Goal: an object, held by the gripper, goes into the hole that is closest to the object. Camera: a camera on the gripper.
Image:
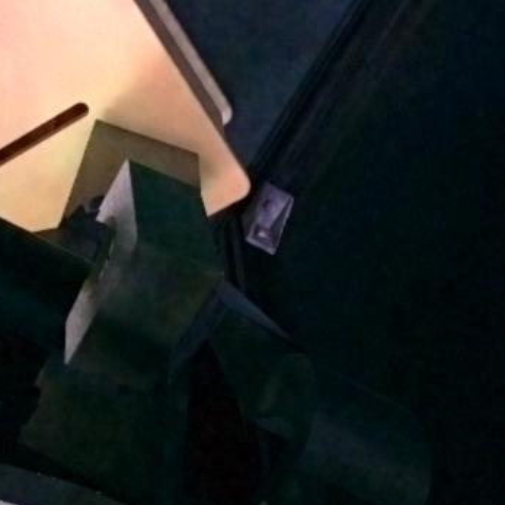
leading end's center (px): (104, 325)
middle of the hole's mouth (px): (98, 337)
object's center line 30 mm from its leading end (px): (158, 233)
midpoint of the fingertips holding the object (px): (141, 258)
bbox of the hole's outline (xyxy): [40, 280, 144, 406]
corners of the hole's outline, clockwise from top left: (67, 280), (144, 306), (136, 406), (40, 374)
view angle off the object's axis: 54°
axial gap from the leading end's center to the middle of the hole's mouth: 5.5 mm
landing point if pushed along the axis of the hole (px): (97, 342)
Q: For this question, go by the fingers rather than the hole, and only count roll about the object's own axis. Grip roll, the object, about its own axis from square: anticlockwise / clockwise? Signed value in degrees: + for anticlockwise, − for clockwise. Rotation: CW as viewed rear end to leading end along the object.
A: 10
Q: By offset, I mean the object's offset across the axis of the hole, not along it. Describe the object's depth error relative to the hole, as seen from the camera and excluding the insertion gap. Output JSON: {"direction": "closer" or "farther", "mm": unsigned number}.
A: {"direction": "closer", "mm": 2.2}
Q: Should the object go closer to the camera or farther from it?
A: Farther
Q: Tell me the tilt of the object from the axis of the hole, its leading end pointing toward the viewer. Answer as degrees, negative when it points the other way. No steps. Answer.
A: -1
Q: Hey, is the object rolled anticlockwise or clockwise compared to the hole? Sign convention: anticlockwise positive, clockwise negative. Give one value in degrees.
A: 9
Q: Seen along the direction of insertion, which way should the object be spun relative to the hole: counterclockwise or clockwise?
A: It should be spun clockwise.
